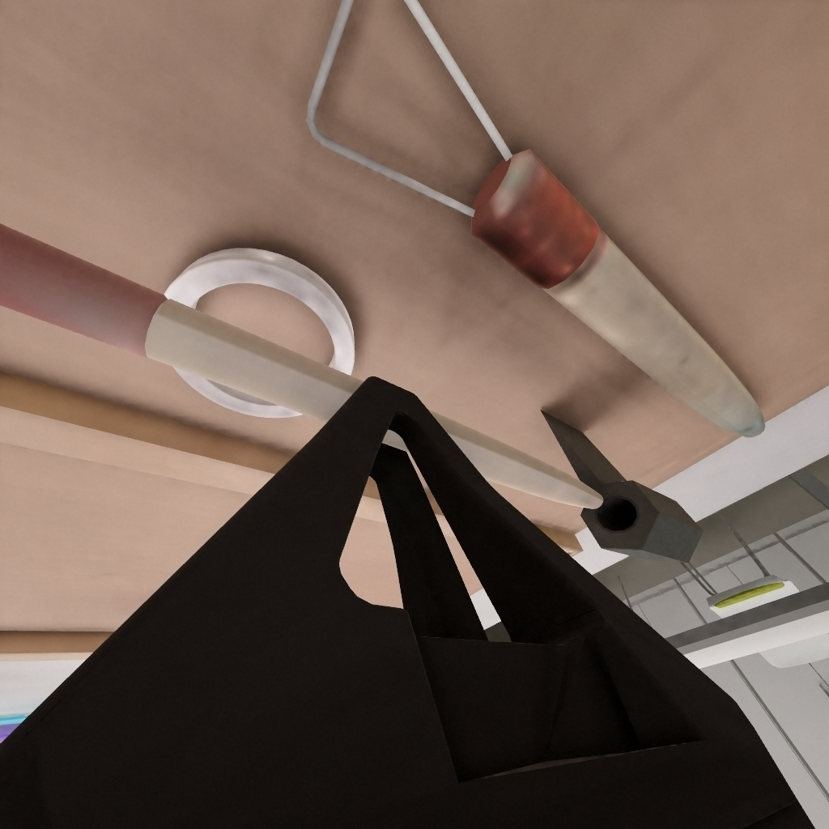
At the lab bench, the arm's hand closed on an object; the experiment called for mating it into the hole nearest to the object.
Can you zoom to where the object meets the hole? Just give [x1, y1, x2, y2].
[510, 390, 680, 560]
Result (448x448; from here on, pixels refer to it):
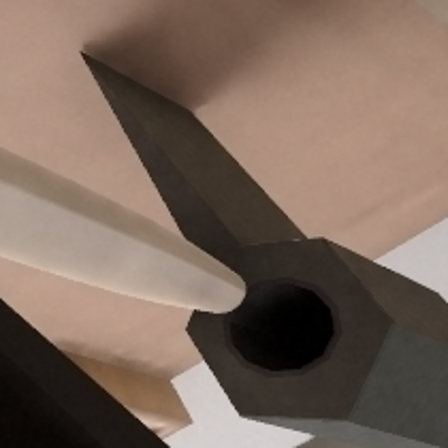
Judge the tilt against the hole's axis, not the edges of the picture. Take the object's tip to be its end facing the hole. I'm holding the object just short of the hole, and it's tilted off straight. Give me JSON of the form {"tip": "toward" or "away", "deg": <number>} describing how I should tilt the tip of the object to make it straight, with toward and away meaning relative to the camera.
{"tip": "away", "deg": 3}
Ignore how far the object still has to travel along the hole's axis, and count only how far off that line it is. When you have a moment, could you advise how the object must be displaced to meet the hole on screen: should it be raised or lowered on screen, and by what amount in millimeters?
Lowered, 2 mm
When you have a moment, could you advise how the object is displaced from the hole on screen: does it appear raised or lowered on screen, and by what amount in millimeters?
Raised, 2 mm
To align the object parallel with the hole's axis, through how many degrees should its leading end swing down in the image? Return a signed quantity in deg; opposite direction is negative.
-1
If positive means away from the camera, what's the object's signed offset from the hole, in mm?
+7 mm
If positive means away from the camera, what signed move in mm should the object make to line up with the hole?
-7 mm
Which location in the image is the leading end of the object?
(226, 294)
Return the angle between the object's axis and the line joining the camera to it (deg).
33
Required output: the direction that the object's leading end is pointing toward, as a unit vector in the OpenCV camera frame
[0.83, 0.35, 0.43]
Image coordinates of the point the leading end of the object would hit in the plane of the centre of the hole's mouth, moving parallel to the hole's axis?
(237, 297)
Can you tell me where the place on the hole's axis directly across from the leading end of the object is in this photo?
(269, 323)
